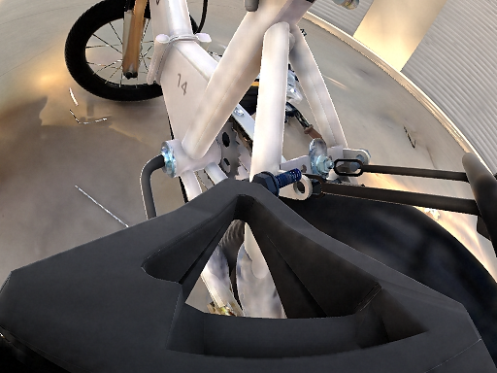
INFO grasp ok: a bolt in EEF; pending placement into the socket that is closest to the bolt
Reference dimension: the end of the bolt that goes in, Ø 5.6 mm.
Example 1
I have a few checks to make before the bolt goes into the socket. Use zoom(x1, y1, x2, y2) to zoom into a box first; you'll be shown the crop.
zoom(240, 120, 340, 220)
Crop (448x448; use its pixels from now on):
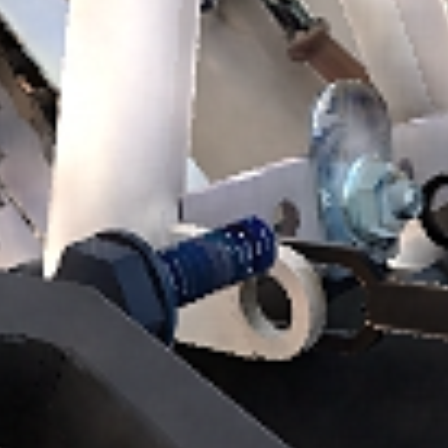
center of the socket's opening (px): (265, 305)
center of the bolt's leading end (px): (254, 245)
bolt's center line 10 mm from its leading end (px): (184, 272)
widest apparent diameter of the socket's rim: 69 px
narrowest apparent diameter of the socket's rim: 49 px
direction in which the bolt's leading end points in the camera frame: [0.77, -0.28, 0.57]
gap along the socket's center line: 5.3 mm
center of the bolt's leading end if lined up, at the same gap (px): (233, 320)
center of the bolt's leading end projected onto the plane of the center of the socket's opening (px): (287, 232)
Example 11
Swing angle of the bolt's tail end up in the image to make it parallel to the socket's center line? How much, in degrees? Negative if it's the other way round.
0
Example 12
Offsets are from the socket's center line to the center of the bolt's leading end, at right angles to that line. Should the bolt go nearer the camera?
No
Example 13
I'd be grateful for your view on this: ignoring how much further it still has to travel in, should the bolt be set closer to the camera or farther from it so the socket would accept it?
farther
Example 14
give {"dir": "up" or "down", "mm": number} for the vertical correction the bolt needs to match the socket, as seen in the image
{"dir": "down", "mm": 6.1}
